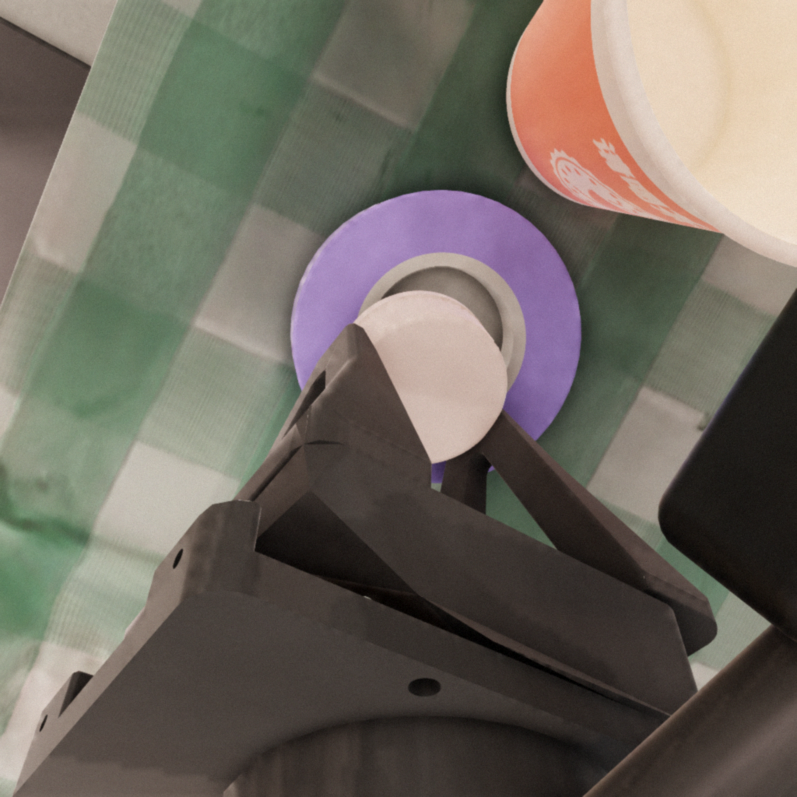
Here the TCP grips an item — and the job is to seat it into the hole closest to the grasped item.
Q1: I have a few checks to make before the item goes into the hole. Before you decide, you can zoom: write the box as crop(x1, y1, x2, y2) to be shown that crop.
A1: crop(210, 200, 590, 580)
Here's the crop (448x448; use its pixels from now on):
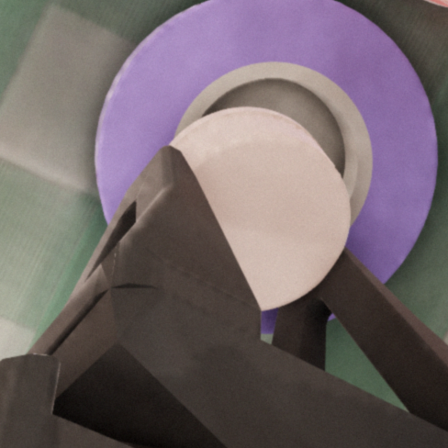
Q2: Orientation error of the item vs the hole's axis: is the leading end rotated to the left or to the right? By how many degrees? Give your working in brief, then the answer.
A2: Leading end at x=240, y=196
10 mm back along its center line: x=251, y=215
If it were straight, that would be at x=249, y=204
The difference has a component of 2.3 px to the right
At about 5.04 px/mm, that's 2.3 / 5.04 = 0.5 mm
Its back end leans asin(0.5 / 10) = 3° that way, so its leading end points to the left
=> 3° left
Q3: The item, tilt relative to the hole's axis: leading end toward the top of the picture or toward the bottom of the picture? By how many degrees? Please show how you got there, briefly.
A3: Leading end at x=240, y=196
10 mm back along its center line: x=251, y=215
If it were straight, that would be at x=249, y=204
The difference has a component of 11.1 px toward the bottom of the picture
At about 5.06 px/mm, that's 11.1 / 5.06 = 2.2 mm
Its back end leans asin(2.2 / 10) = 13° that way, so its leading end points toward the top of the picture
=> 13° up
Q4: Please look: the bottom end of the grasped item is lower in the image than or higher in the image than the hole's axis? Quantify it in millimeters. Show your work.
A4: Leading end at x=240, y=196, hole at x=272, y=167
Gap along the axis ≈ 15.4 mm
Pushed straight in, it lands at x=228, y=186
Its miss has a component of 18.7 px toward the bottom of the picture
Scale that way ≈ 4.51 px/mm
Offset = 18.7 / 4.51 = 4.1 mm
=> 4.1 mm lower
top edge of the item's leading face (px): x=245, y=106
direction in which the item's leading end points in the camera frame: [-0.20, -0.39, 0.90]
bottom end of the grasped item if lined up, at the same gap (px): x=287, y=175
